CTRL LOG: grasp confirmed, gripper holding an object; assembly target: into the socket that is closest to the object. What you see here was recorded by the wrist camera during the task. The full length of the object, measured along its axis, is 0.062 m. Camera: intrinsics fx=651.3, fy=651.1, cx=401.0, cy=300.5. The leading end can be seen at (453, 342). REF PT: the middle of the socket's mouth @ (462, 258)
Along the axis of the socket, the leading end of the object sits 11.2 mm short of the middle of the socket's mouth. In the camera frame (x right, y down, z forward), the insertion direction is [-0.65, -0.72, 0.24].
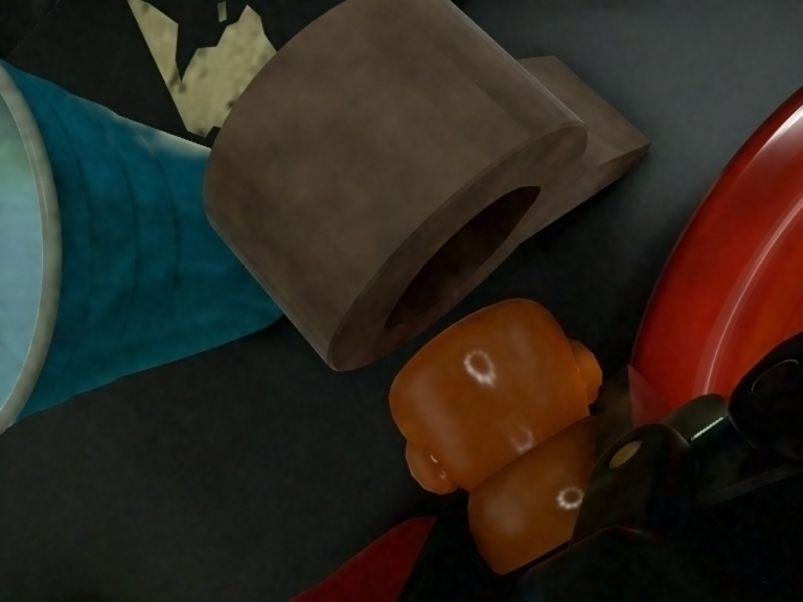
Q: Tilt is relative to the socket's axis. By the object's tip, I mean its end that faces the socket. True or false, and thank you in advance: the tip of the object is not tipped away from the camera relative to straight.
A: False
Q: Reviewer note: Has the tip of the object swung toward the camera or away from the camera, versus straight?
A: The tip has swung 8° away from the camera.
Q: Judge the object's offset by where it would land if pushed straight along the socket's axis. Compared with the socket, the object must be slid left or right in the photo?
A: Right
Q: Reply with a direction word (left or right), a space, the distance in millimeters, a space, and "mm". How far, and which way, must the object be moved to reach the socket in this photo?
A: right 12.6 mm
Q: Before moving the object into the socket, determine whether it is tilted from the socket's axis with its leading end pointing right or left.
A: right
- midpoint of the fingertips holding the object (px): (568, 477)
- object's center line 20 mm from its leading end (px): (511, 429)
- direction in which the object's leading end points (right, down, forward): [-0.51, -0.78, 0.36]
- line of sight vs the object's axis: 74°
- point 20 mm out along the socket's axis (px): (532, 332)
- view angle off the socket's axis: 77°
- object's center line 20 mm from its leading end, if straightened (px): (524, 420)
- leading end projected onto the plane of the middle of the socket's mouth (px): (415, 301)
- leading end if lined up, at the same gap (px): (501, 299)
